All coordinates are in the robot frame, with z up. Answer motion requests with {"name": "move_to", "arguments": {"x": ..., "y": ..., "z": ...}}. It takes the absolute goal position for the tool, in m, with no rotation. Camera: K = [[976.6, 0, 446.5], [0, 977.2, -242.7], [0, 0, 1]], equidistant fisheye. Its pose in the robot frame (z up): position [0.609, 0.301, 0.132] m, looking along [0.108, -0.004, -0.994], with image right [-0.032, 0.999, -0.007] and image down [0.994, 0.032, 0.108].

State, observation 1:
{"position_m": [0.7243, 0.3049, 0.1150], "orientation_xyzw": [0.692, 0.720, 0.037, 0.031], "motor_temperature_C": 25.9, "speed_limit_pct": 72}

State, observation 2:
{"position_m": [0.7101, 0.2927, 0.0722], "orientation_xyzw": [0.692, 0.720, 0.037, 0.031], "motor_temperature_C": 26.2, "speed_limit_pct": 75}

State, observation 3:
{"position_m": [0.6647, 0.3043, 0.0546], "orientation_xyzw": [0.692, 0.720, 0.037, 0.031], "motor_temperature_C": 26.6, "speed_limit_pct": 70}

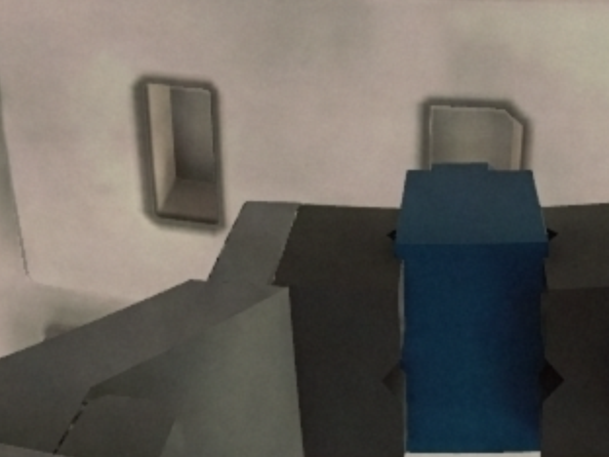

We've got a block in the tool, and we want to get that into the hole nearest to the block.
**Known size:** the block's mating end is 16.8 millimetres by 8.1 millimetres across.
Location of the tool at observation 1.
[0.7243, 0.3049, 0.1150]
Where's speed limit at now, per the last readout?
70%
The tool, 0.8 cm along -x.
{"name": "move_to", "arguments": {"x": 0.6567, "y": 0.3043, "z": 0.0546}}
